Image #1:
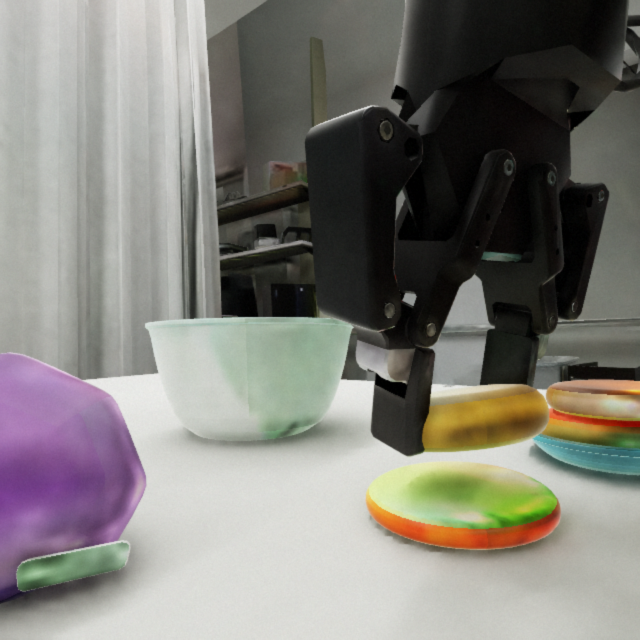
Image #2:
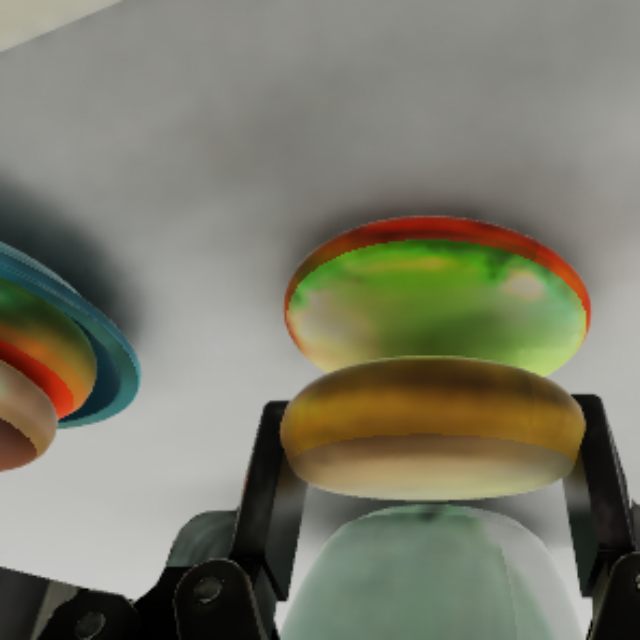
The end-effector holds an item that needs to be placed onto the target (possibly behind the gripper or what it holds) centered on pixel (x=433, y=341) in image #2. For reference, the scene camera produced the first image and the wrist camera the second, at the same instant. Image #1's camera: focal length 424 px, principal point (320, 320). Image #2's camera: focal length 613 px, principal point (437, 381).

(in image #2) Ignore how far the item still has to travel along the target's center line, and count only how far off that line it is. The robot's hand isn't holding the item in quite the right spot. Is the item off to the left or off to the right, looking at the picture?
It's off to the right.
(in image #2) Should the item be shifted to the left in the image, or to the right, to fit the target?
It should be shifted to the left.
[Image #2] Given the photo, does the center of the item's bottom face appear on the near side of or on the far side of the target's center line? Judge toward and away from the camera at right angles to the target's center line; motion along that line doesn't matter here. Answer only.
near side
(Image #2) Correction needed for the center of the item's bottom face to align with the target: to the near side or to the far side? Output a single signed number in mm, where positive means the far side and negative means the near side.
5.0
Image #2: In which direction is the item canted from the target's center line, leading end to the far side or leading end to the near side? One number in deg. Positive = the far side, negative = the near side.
-8.4
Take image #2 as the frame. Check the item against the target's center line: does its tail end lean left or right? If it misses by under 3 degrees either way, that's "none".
none
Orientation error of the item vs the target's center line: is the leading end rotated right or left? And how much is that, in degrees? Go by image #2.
left, 1.5 degrees
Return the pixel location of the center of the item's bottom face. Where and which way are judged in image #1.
(464, 441)
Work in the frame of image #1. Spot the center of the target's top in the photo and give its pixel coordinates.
(458, 484)
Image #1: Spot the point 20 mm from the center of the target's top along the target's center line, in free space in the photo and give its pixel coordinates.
(456, 434)
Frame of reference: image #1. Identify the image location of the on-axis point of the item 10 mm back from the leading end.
(459, 415)
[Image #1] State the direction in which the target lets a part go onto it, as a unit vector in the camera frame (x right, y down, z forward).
[0.03, 1.00, -0.04]
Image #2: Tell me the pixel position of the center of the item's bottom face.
(436, 397)
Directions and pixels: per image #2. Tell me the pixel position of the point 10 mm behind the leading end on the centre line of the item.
(435, 440)
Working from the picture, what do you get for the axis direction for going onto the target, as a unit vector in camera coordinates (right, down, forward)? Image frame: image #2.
[0.03, -0.87, 0.50]
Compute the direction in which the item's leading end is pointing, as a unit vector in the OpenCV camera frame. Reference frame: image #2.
[0.01, -0.93, 0.36]
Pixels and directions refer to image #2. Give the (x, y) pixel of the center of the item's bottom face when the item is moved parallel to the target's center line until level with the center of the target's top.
(438, 329)
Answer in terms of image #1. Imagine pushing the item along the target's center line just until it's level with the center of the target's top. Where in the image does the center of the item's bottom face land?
(466, 488)
